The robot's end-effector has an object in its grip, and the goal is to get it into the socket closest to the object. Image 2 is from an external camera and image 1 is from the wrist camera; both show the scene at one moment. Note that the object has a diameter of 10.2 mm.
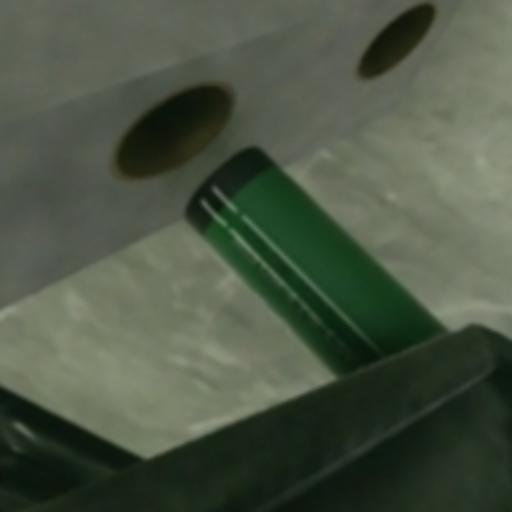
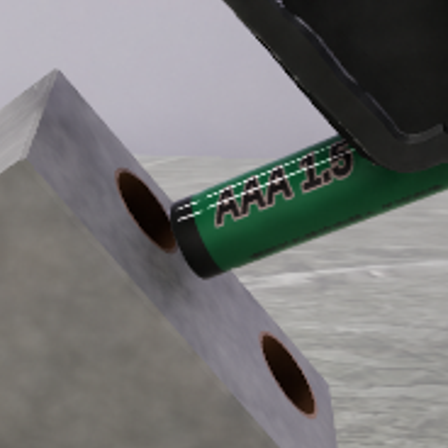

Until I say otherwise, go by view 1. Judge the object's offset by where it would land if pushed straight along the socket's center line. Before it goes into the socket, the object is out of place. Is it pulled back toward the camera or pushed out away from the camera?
Pushed out
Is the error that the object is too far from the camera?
Yes
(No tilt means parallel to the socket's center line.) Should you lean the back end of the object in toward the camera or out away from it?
toward
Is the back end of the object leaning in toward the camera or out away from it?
away
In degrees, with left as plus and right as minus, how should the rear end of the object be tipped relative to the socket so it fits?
+8°
